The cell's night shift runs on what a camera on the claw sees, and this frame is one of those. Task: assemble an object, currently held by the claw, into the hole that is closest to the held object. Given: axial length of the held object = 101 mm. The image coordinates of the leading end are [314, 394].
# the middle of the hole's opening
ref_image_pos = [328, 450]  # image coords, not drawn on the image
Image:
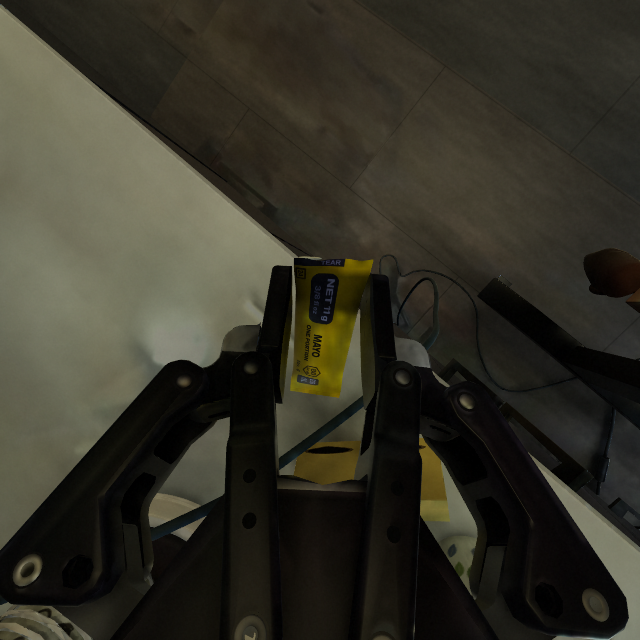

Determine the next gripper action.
Swing the object's rear end 15° left and 19° away from the camera, pivoting on its leading end. Shift the object 6.3 mm left and 3.1 mm away from the camera. Then push it straight in.
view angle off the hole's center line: 36°
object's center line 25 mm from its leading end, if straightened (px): [301, 363]
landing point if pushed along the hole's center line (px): [338, 449]
